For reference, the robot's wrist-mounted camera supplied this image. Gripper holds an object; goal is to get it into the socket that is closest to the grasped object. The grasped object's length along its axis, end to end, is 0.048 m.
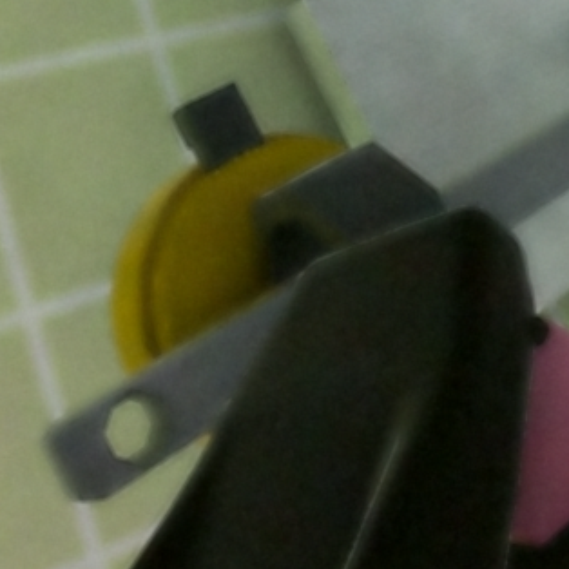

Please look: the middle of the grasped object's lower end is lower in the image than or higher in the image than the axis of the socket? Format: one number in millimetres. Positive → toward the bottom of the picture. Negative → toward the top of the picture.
-0.4
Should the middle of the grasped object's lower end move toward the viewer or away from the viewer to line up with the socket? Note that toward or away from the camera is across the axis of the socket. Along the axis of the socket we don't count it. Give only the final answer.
Toward
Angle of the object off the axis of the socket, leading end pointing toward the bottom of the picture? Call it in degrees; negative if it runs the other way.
-1
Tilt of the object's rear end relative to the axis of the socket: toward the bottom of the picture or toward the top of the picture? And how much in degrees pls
1° down
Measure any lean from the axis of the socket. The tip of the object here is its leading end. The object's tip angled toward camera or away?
toward
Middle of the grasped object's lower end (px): [215, 421]
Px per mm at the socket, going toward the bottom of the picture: 10.0
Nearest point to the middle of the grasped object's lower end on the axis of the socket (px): [180, 426]
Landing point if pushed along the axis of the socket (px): [172, 423]
